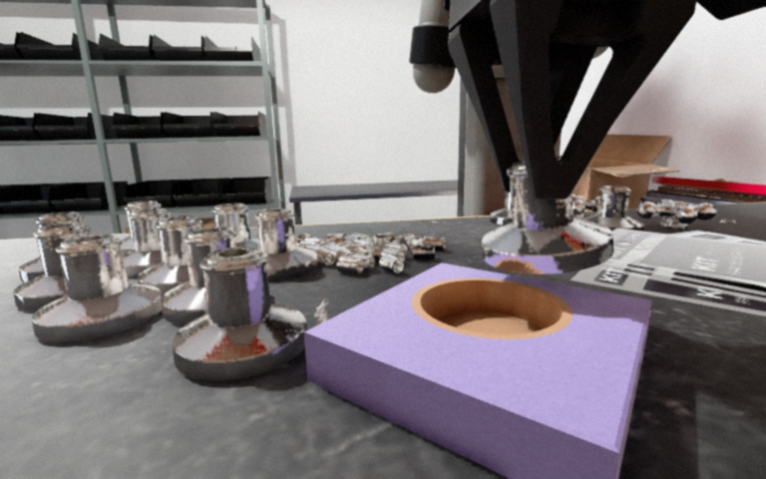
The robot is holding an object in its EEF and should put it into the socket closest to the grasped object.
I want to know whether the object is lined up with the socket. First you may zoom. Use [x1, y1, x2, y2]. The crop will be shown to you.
[376, 80, 766, 470]
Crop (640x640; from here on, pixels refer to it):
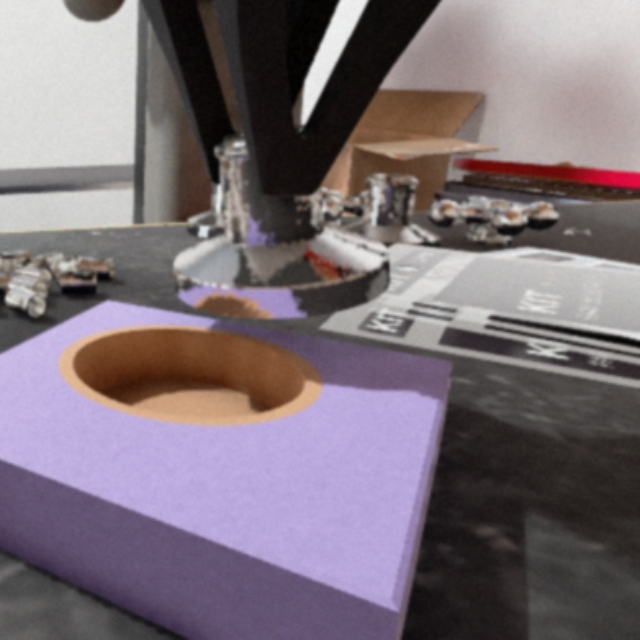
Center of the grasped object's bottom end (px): (276, 281)
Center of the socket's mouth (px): (183, 365)
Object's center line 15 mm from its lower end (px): (272, 231)
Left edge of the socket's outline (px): (75, 354)
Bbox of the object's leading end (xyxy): [175, 252, 390, 318]
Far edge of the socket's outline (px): (192, 330)
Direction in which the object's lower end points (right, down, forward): [0.17, 0.95, 0.26]
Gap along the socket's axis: 15.9 mm
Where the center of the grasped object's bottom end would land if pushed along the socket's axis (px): (272, 333)
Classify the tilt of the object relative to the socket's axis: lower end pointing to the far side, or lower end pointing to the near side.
Far side
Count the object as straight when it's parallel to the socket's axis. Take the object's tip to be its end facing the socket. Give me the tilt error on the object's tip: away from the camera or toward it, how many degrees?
Away from the camera, 4°
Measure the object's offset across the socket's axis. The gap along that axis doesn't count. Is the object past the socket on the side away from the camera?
Yes
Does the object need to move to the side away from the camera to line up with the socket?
No
